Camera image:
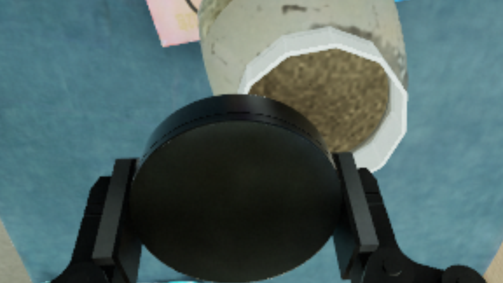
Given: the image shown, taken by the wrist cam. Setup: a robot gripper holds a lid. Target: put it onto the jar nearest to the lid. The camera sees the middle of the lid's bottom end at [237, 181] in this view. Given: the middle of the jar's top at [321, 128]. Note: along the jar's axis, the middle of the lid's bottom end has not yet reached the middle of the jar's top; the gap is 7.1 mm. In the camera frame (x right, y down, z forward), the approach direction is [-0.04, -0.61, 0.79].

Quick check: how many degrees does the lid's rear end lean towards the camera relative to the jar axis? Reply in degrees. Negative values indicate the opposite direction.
3.6
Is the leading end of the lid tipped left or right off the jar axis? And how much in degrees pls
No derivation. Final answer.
3.4° left
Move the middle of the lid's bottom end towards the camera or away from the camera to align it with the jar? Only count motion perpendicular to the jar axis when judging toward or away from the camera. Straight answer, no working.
towards
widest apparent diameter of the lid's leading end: 193 px
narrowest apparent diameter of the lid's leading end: 155 px
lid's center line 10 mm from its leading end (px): [238, 199]
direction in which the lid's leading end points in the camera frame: [-0.09, -0.55, 0.83]
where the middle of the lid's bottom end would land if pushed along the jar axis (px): [238, 168]
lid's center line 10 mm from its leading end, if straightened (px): [236, 201]
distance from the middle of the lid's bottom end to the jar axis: 32.5 mm
